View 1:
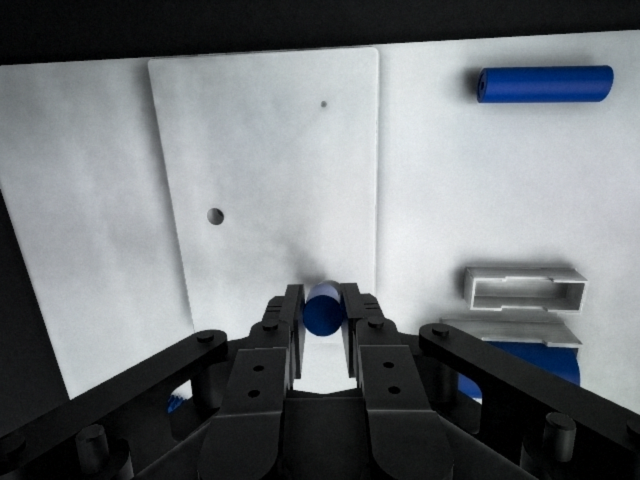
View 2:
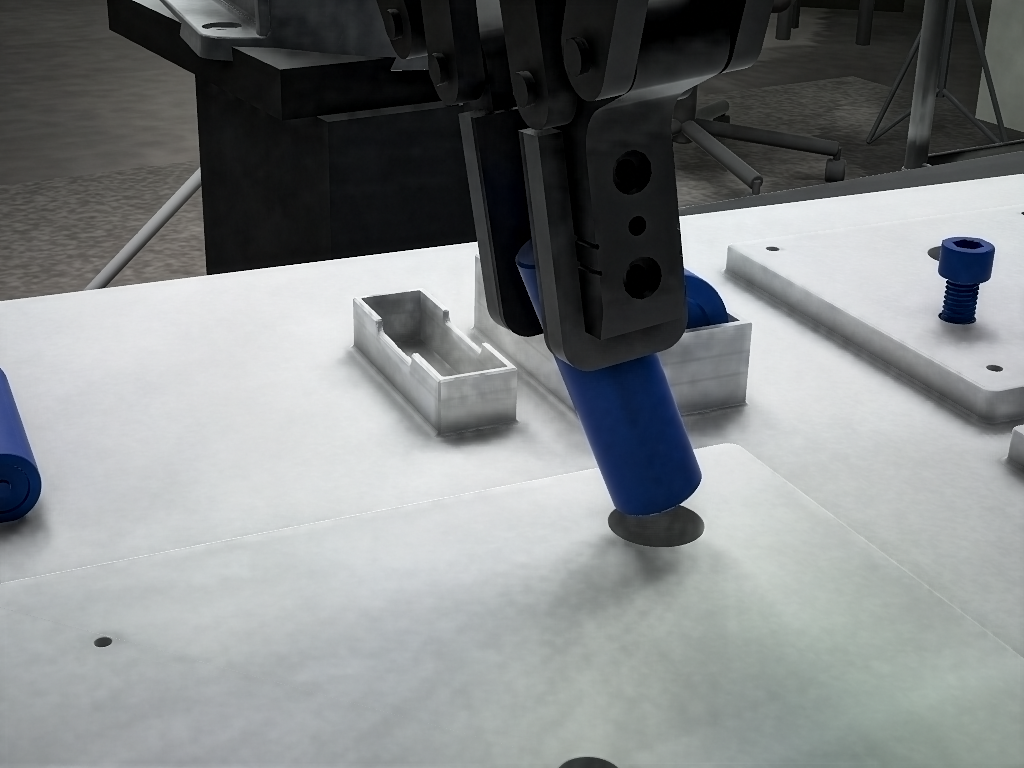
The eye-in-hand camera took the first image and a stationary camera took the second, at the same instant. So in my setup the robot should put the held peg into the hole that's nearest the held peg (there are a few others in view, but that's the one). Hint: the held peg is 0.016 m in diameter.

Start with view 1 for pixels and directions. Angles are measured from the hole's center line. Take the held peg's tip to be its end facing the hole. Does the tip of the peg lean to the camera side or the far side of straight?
It leans to the far side, by 22.1°.
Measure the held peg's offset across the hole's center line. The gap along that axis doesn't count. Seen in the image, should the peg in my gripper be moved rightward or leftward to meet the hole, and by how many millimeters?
Rightward, 3 mm
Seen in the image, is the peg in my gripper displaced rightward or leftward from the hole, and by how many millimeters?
Leftward, 3 mm
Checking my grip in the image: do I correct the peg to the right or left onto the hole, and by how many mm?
Right, 3 mm
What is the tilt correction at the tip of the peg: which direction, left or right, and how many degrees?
Right, 1.7°
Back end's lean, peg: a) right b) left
a
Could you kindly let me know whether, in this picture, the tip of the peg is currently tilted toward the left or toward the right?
The tip is tilted toward the left.
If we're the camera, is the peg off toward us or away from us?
toward us
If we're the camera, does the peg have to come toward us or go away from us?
away from us
